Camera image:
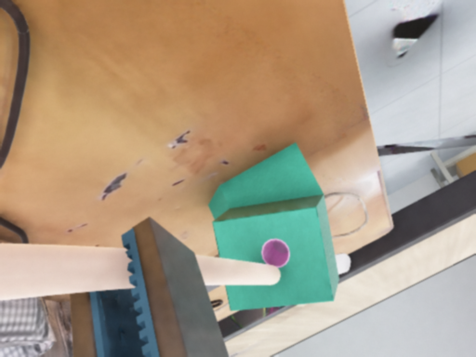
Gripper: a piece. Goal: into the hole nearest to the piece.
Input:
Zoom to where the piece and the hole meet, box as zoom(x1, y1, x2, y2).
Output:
zoom(220, 210, 340, 330)
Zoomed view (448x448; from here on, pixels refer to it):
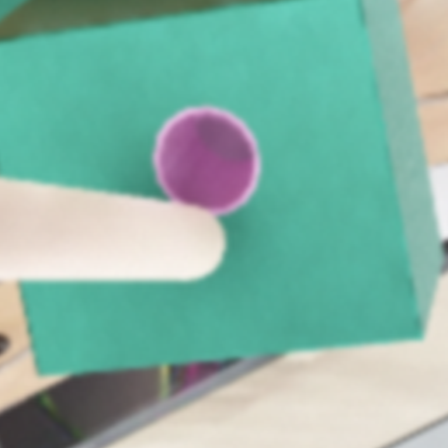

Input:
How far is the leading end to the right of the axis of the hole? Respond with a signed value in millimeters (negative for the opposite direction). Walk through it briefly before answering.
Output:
Leading end at (189, 242), hole at (206, 161)
Gap along the axis ≈ 11.0 mm
Pushed straight in, it lands at (203, 219)
Its miss has a component of 2.2 px to the left
Scale that way ≈ 6.49 px/mm
Offset = 2.2 / 6.49 = 0.3 mm
Final answer: -0.3

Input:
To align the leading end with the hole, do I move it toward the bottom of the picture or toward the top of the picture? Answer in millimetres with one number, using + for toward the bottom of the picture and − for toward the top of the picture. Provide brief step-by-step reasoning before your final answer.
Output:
Leading end at (189, 242), hole at (206, 161)
Gap along the axis ≈ 11.0 mm
Pushed straight in, it lands at (203, 219)
Its miss has a component of 57.9 px toward the bottom of the picture
Scale that way ≈ 6.34 px/mm
Offset = 57.9 / 6.34 = 9.1 mm
Final answer: -9.1

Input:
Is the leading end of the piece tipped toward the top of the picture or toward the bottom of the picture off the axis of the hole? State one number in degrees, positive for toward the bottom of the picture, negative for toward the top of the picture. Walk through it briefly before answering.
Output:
Leading end at (189, 242)
50 mm back along its center line: (93, 246)
If it were straight, that would be at (110, 369)
The difference has a component of 113.9 px toward the top of the picture
At about 7.67 px/mm, that's 113.9 / 7.67 = 14.9 mm
Its tail end leans asin(14.9 / 50) = 17° that way, so its leading end points toward the bottom of the picture
Final answer: 17

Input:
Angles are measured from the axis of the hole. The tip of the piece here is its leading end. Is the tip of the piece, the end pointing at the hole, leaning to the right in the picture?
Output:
Yes

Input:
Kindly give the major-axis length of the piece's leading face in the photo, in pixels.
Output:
75 px

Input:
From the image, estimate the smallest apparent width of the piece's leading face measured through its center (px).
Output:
70 px

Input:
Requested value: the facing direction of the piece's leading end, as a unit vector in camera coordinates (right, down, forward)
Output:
[0.30, 0.15, 0.94]

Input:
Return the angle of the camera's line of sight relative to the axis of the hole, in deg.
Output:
20 degrees

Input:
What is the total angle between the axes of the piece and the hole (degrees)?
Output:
18 degrees
